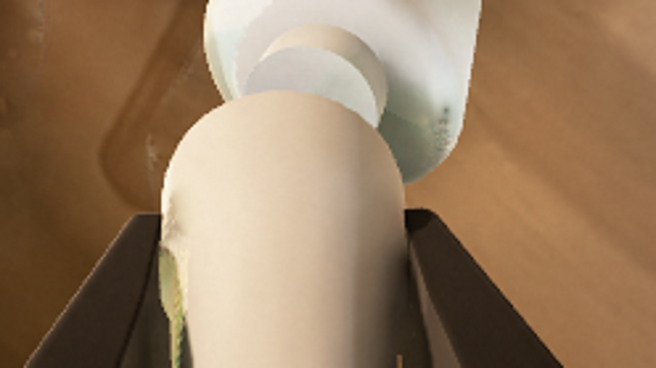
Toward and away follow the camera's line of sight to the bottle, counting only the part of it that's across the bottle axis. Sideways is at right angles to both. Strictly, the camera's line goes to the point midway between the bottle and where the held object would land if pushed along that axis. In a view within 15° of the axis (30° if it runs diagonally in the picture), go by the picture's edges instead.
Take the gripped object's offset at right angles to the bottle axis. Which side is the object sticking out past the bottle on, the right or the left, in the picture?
right
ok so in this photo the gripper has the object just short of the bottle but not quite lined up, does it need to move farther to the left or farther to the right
farther to the left
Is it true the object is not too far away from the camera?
No
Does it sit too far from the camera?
Yes.
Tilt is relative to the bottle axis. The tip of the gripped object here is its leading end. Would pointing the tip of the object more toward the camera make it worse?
Yes
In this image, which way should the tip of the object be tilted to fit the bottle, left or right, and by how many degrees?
Right, 15 degrees
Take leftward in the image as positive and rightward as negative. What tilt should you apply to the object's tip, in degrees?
-15°
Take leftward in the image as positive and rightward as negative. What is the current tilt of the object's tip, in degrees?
15°
